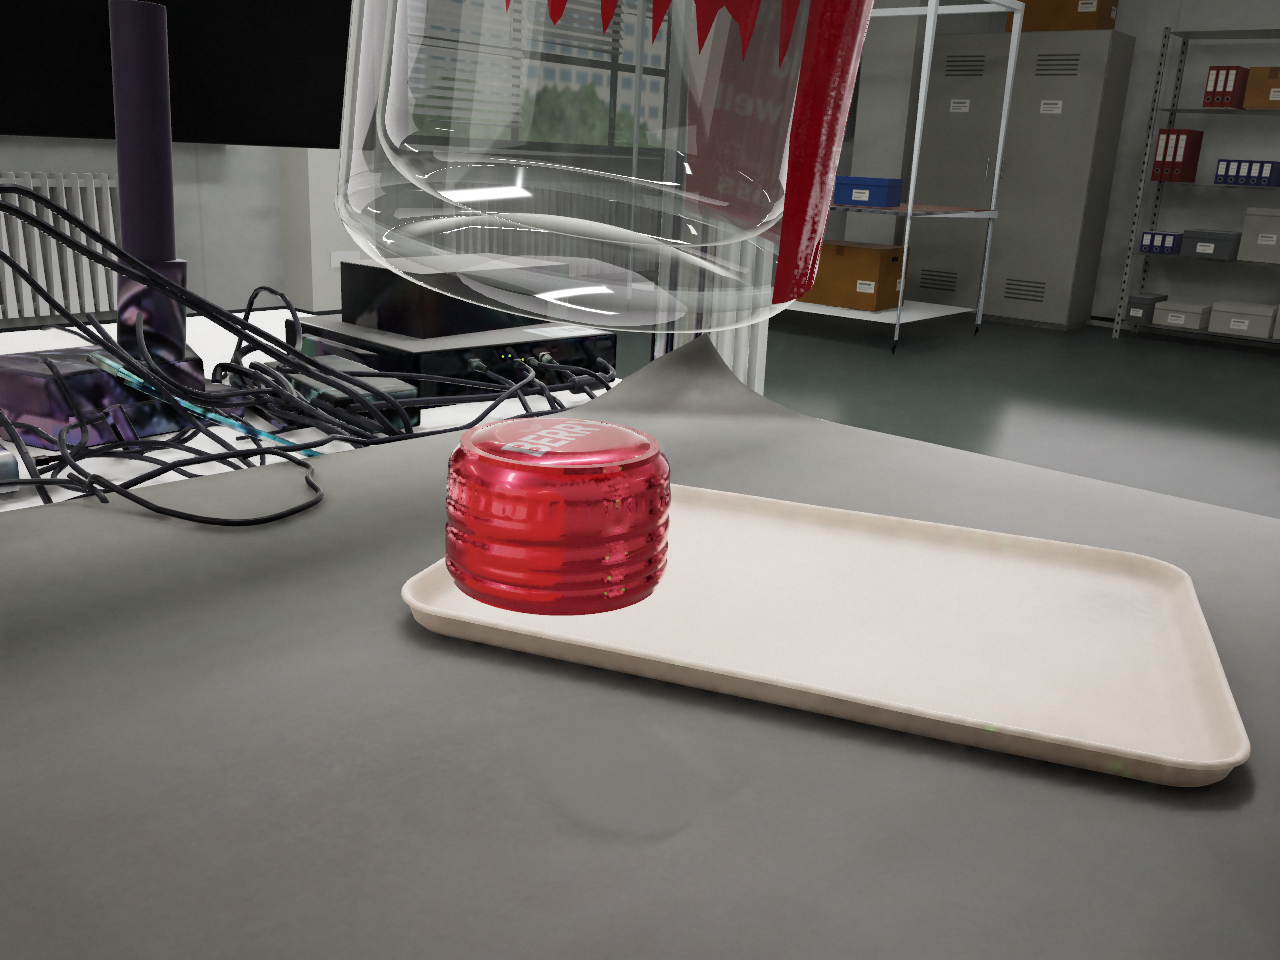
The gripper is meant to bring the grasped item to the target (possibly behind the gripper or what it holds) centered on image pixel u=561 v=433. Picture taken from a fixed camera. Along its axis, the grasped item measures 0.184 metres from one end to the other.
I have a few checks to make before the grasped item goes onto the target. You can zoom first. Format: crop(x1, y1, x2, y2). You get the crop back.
crop(310, 0, 990, 680)
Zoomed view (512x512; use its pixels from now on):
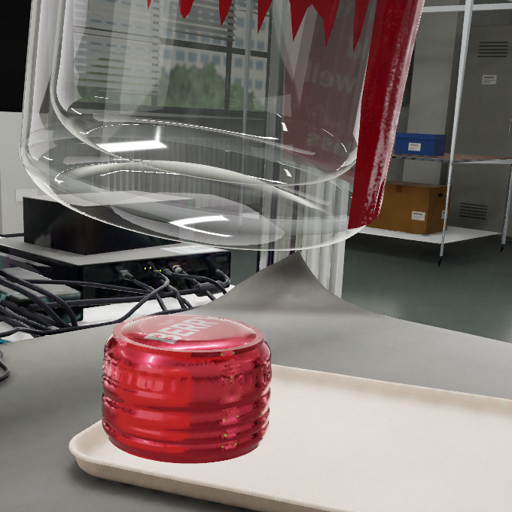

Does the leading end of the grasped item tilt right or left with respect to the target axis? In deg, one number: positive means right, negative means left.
-6

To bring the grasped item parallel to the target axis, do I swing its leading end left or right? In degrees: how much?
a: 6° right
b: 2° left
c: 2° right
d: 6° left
a

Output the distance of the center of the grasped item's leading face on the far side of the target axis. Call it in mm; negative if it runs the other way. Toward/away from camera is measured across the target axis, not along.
-5

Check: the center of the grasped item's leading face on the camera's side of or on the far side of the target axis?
Camera's side

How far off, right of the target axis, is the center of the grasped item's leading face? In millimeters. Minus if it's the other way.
+1

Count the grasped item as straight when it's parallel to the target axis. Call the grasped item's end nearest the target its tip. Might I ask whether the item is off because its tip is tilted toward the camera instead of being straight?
No

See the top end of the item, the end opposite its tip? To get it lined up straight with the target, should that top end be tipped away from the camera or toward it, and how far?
Away from the camera, 9 degrees.

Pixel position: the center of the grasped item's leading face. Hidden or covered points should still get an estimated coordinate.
(198, 201)

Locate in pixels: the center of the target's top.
(189, 326)

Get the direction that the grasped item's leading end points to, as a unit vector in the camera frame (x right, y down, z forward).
[-0.17, 0.89, 0.42]

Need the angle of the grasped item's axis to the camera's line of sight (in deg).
76°

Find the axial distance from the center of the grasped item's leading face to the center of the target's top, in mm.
21 mm

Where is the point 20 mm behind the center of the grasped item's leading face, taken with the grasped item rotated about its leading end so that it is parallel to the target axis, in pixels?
(202, 62)

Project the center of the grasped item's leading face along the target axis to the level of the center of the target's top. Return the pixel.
(194, 334)
